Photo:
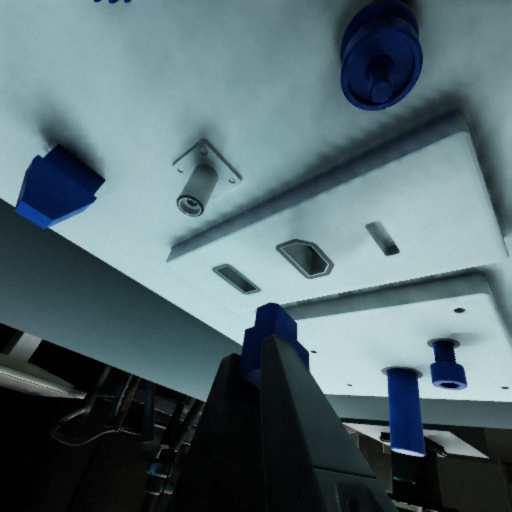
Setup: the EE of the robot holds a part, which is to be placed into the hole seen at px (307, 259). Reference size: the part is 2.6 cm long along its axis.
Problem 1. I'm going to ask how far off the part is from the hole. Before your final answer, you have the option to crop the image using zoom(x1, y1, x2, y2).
zoom(190, 190, 350, 350)
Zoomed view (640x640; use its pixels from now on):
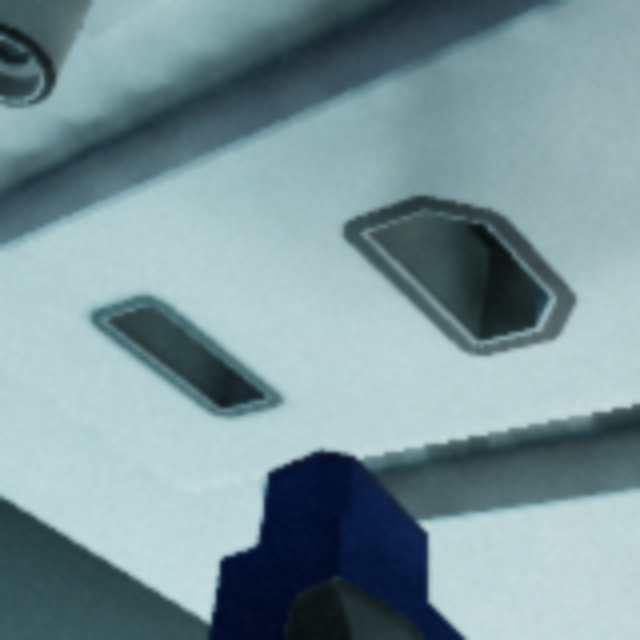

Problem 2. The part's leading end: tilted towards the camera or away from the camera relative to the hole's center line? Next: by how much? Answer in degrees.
away, 14°

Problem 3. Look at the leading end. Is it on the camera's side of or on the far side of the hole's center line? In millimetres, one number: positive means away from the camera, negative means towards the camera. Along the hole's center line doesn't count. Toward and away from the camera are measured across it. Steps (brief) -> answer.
Leading end at (354, 509), hole at (469, 277)
Gap along the axis ≈ 19.0 mm
Pushed straight in, it lands at (386, 339)
Its miss has a component of 74.6 px away from the camera
Scale that way ≈ 5.96 px/mm
Offset = 74.6 / 5.96 = 12.5 mm
=> 12.5
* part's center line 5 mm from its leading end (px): (352, 554)
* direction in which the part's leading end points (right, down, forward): [0.10, -0.63, 0.77]
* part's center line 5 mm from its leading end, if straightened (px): (345, 560)
